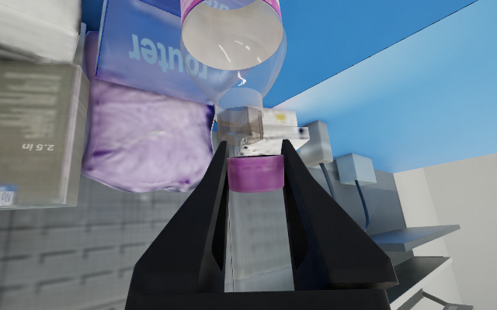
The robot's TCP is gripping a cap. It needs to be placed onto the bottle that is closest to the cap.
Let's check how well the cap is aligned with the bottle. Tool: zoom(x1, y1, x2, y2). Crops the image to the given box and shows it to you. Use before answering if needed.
zoom(190, 110, 320, 240)
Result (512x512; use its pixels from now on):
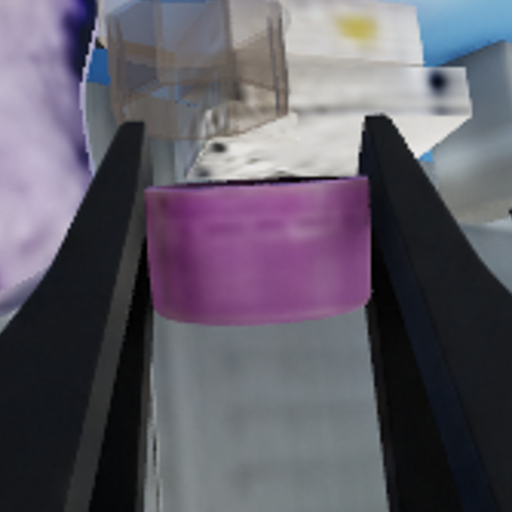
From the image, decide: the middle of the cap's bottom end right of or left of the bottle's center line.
right
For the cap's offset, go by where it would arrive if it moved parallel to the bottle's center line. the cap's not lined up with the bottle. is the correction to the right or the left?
to the left
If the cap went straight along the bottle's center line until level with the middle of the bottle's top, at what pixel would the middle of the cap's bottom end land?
(248, 115)
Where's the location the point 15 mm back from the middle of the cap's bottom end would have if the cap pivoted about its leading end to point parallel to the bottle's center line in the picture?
(266, 292)
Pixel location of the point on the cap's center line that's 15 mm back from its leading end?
(261, 292)
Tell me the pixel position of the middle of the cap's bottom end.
(255, 181)
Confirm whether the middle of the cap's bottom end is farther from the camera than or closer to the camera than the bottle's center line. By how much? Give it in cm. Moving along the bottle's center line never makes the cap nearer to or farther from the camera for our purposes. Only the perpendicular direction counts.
farther, 0.33 cm
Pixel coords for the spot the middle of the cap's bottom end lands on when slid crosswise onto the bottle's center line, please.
(208, 179)
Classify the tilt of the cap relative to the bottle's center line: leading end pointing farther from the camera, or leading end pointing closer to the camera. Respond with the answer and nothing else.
closer
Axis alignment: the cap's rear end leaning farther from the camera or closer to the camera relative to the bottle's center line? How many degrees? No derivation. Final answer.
farther, 18 degrees
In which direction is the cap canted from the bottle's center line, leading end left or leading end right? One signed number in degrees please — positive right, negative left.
2
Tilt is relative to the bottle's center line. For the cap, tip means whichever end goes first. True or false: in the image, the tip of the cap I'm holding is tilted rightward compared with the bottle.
True
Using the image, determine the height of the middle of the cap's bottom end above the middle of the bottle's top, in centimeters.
0.94 cm
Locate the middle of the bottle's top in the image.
(202, 111)
